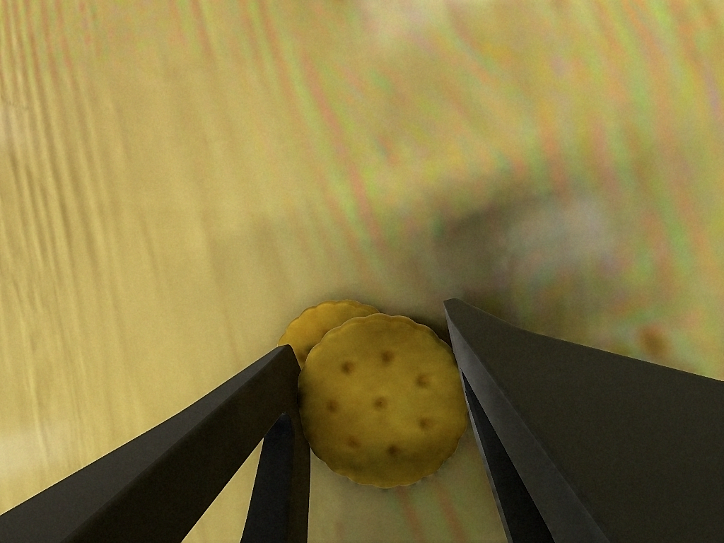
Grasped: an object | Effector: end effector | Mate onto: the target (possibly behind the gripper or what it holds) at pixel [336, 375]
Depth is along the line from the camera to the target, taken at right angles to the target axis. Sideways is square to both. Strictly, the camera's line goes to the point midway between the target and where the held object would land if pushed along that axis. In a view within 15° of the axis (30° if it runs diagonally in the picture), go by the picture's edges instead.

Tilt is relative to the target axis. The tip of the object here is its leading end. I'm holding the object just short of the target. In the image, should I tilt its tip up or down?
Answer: Down

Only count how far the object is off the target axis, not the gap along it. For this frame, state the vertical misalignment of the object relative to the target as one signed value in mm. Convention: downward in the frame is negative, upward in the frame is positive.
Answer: -8.5 mm

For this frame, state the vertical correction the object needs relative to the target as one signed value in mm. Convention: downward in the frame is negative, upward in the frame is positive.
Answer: +8.5 mm

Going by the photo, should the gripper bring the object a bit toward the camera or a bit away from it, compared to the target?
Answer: A bit away from the camera, 9.4 mm.

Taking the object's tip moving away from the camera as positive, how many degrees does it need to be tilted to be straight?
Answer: -10.2°
